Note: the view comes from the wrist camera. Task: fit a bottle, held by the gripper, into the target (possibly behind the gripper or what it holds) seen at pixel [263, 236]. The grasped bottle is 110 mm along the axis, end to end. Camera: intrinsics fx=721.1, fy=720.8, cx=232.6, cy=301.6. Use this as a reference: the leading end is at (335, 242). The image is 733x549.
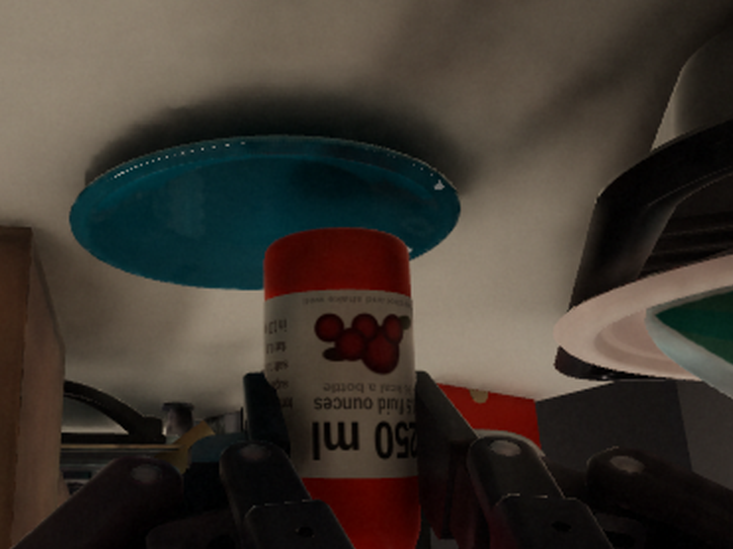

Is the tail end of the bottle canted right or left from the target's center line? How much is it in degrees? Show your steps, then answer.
Leading end at (335, 242)
50 mm back along its center line: (340, 459)
If it were straight, that would be at (347, 459)
The difference has a component of 5.6 px left
At about 4.59 px/mm, that's 5.6 / 4.59 = 1.2 mm
Its tail end leans asin(1.2 / 50) = 1° that way, so its leading end points right
=> Left, 1°
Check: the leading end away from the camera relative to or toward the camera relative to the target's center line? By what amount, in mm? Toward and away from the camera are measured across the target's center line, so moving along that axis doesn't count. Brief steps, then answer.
Leading end at (335, 242), target at (263, 236)
Gap along the axis ≈ 8.0 mm
Pushed straight in, it lands at (333, 211)
Its miss has a component of 21.5 px toward the camera
Scale that way ≈ 1.52 px/mm
Offset = 21.5 / 1.52 = 14.1 mm
=> Toward, 14.1 mm
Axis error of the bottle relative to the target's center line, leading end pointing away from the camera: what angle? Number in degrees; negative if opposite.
-6
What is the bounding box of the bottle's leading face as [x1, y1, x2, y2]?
[268, 223, 404, 258]
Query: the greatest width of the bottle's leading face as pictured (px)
136 px
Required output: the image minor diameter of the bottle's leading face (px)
34 px
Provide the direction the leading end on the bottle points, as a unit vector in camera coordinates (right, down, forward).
[0.00, -0.98, 0.18]
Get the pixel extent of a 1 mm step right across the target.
3.9
